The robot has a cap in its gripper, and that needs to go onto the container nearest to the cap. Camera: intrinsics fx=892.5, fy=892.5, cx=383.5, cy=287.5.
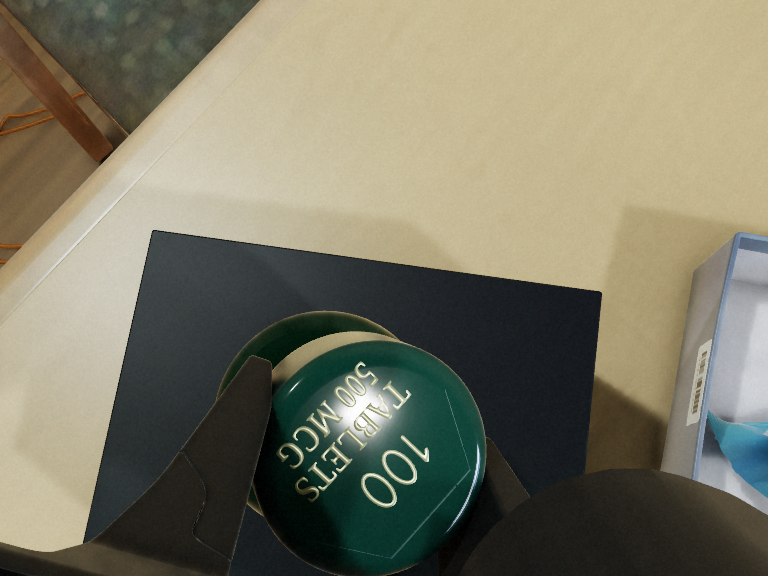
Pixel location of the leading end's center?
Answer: (351, 438)
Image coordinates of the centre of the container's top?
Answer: (309, 406)
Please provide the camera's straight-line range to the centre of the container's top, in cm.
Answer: 18.1 cm
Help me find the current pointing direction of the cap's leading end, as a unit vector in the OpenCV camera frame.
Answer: [-0.26, -0.07, 0.96]
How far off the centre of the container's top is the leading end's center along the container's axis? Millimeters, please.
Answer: Can't tell exactly when looking along the axis: probably 2 to 21 mm. A side view would help.
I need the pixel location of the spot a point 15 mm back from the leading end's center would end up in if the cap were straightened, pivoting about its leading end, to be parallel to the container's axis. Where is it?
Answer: (345, 431)
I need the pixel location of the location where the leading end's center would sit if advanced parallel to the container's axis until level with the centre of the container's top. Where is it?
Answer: (356, 443)
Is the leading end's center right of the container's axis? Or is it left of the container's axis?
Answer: right
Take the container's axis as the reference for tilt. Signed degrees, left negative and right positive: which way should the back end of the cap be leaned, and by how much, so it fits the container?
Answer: -17°
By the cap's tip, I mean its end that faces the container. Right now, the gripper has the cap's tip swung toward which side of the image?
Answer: Left
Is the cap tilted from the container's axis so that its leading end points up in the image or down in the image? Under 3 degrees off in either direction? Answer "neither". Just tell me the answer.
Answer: up
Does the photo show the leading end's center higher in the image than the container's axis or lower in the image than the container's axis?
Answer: lower
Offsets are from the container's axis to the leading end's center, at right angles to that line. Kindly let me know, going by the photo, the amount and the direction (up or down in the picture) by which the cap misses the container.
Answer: Down, 7 mm
